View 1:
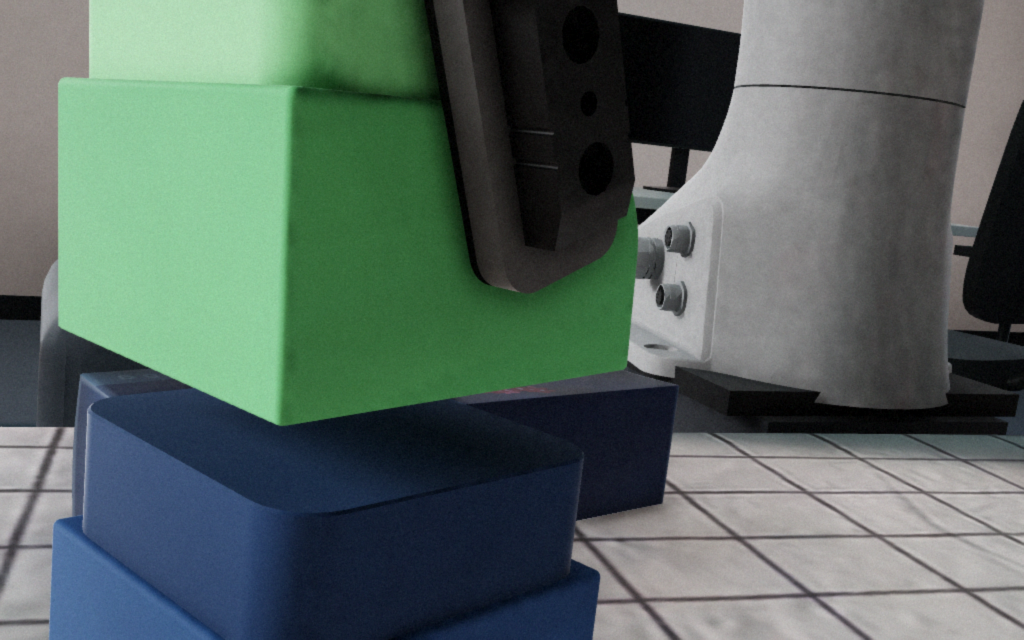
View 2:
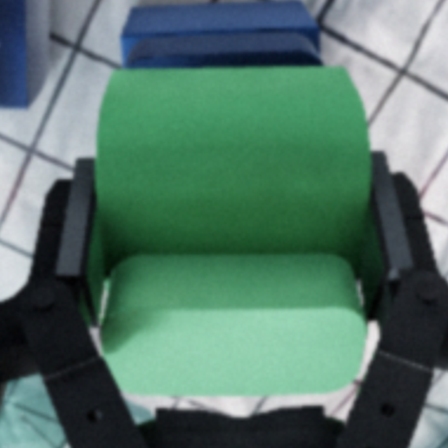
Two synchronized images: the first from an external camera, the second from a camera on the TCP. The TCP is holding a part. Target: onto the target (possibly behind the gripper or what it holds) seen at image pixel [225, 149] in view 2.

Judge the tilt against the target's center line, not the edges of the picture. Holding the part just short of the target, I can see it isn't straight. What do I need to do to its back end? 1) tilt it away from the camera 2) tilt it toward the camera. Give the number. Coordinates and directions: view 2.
2
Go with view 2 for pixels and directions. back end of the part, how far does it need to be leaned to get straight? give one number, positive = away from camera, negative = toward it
-2°
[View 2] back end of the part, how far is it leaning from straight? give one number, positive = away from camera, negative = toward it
+2°
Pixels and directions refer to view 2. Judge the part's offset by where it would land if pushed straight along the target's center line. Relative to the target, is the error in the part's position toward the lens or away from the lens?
Away from the lens
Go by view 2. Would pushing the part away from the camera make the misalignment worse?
Yes
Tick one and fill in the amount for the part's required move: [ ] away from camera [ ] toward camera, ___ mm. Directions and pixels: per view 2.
Toward camera, 0.9 mm
